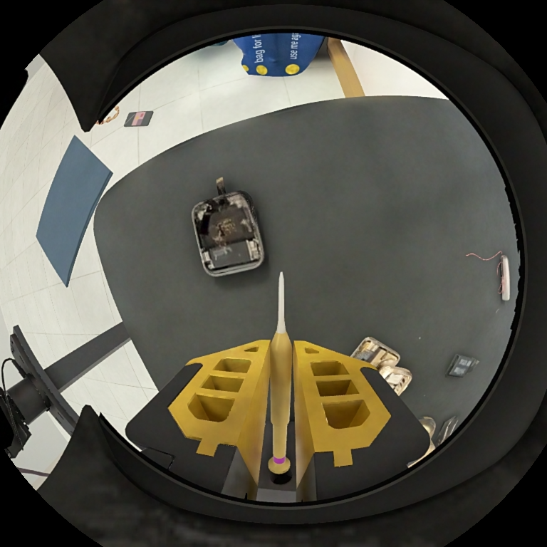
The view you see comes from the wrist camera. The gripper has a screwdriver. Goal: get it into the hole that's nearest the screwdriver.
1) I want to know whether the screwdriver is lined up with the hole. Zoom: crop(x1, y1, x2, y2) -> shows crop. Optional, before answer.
crop(230, 420, 330, 520)
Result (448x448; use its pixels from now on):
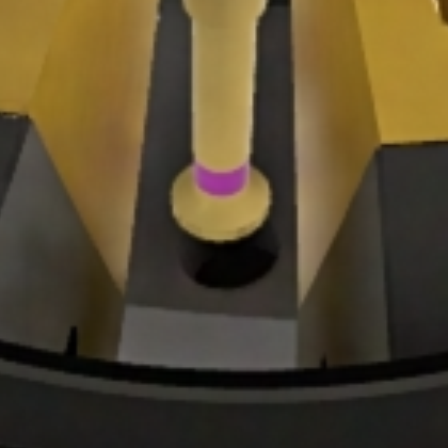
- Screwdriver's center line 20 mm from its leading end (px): (222, 136)

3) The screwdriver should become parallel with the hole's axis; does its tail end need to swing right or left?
Left

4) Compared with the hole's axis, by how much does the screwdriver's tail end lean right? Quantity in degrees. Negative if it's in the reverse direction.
9.1
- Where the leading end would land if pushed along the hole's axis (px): (227, 228)
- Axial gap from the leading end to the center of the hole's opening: 7.4 mm
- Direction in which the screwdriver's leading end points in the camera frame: [0.00, 0.99, 0.15]

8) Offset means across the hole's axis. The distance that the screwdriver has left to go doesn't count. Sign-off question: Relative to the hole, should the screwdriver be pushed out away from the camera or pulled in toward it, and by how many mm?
In toward the camera, 3.8 mm

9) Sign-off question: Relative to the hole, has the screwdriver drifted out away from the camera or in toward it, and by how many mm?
Out away from the camera, 3.8 mm
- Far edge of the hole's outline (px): (215, 211)
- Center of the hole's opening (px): (228, 248)
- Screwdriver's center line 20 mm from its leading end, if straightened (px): (198, 138)
